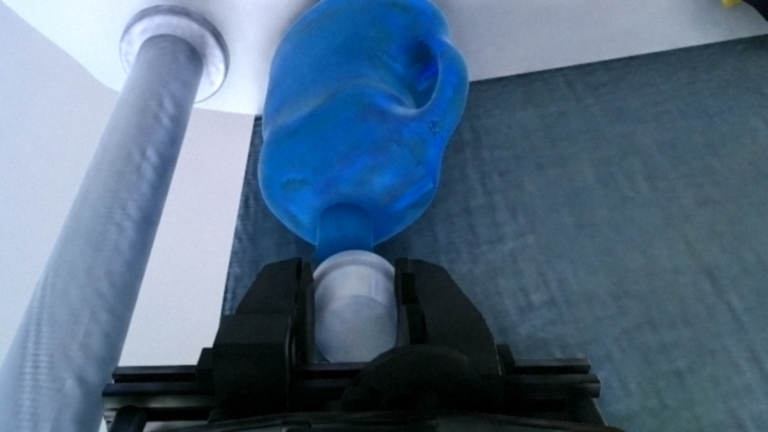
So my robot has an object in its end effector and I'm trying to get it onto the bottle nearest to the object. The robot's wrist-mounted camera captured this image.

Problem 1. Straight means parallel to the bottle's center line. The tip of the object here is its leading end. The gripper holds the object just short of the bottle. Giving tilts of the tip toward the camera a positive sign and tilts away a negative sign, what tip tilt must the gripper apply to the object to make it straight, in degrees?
+25°

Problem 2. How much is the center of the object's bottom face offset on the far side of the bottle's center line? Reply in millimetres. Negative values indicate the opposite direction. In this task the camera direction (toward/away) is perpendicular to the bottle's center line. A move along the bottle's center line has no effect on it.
+7.3
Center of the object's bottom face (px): [355, 293]
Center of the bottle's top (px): [344, 254]
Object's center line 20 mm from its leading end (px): [355, 326]
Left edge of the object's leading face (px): [308, 292]
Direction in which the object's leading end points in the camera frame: [-0.03, -0.30, 0.95]
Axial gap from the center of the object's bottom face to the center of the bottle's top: 7.7 mm
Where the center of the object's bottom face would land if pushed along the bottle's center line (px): [356, 272]
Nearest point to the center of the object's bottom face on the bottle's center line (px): [343, 275]
